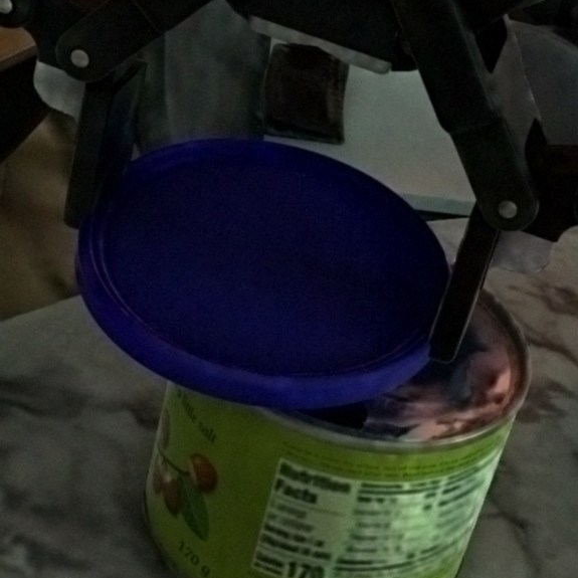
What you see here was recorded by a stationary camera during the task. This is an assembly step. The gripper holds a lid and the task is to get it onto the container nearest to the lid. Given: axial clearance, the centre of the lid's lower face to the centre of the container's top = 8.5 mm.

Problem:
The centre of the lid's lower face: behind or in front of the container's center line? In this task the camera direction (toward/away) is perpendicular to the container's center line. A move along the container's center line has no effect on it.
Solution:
In front
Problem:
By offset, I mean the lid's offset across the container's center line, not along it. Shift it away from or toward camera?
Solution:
Away
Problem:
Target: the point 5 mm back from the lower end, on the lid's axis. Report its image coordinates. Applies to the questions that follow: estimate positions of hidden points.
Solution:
[269, 258]
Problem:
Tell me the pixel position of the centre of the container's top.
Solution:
[360, 324]
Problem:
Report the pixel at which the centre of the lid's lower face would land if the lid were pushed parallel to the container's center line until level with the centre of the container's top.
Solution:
[258, 304]
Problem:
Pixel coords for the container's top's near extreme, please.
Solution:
[336, 437]
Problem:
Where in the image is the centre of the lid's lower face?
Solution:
[265, 274]
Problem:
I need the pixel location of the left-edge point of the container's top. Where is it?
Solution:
[185, 278]
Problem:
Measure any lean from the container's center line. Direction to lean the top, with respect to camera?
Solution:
Away from the camera.
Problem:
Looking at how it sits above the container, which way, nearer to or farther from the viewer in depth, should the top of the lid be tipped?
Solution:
Away from the viewer
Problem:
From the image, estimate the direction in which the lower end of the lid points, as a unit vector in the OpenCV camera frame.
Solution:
[-0.23, 0.76, 0.60]
